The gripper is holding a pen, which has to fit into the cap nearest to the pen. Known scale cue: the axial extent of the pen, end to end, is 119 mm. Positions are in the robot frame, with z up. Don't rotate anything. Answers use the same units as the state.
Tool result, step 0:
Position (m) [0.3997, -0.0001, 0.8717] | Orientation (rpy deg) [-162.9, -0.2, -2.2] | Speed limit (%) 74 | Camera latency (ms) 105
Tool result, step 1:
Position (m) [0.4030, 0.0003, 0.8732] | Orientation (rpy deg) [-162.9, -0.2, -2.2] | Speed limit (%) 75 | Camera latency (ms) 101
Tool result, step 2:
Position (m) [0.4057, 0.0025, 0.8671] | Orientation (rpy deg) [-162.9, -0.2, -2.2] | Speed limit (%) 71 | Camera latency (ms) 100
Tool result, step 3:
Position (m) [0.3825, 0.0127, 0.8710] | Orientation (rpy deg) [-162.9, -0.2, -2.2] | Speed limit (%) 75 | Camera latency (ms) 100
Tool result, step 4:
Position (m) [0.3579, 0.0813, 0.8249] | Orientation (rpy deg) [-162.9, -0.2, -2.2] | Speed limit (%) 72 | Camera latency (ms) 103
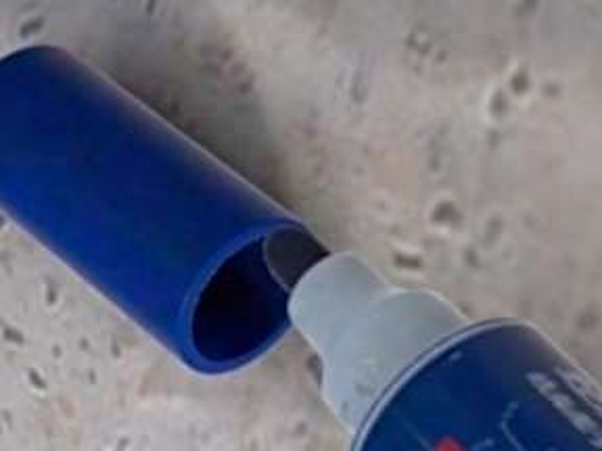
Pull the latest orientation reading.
[-162.9, -0.2, -2.2]

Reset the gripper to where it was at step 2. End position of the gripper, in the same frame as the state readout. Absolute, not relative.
[0.4057, 0.0025, 0.8671]
